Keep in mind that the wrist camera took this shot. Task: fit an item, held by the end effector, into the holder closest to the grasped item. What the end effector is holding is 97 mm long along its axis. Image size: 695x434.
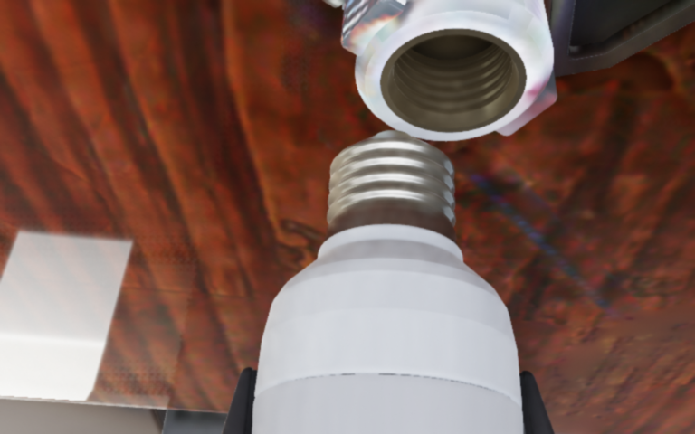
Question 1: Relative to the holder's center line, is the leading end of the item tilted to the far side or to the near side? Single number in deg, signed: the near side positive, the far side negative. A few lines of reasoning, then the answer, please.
If it were straight, the item would be seen about 49° from end-on
It's seen about 56° from end-on
Its rear end leans 56 - 49 = 7° to the far side, so its leading end points to the near side
=> +7
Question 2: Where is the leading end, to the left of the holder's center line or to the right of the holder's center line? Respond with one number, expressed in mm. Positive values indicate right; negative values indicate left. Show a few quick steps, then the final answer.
Leading end at (392, 142), holder at (452, 84)
Gap along the axis ≈ 17.6 mm
Pushed straight in, it lands at (394, 83)
Its miss has a component of 57.7 px left
Scale that way ≈ 4.4 px/mm
Offset = 57.7 / 4.4 = 13.1 mm
=> -13.1
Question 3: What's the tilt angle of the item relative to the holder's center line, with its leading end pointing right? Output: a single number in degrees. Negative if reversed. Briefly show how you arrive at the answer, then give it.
Leading end at (392, 142)
50 mm back along its center line: (387, 368)
If it were straight, that would be at (386, 356)
The difference has a component of 0.0 px left
At about 5.54 px/mm, that's 0.0 / 5.54 = 0.0 mm
Its rear end leans asin(0.0 / 50) = 0° that way
=> 0
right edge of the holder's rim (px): (518, 83)
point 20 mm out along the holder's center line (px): (454, 151)
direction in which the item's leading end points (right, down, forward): [0.05, -0.88, 0.47]
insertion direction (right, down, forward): [0.06, -0.82, 0.57]
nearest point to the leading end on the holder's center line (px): (454, 142)
